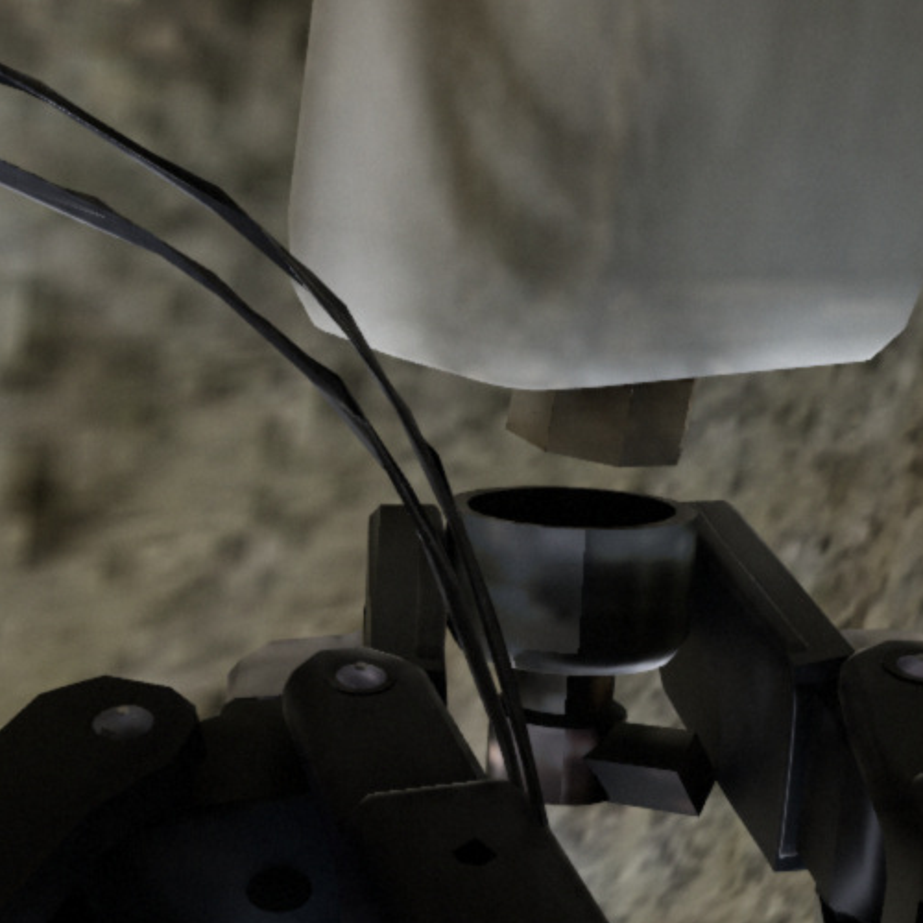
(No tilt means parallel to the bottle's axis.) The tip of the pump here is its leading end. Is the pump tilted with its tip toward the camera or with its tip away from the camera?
It's tilted 5° with its tip away from the camera.
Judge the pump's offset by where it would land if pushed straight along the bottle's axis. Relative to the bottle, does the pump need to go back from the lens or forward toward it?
Back from the lens, 11.6 mm.
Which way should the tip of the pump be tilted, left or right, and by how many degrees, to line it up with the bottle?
Right, 6 degrees
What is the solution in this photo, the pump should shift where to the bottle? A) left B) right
B
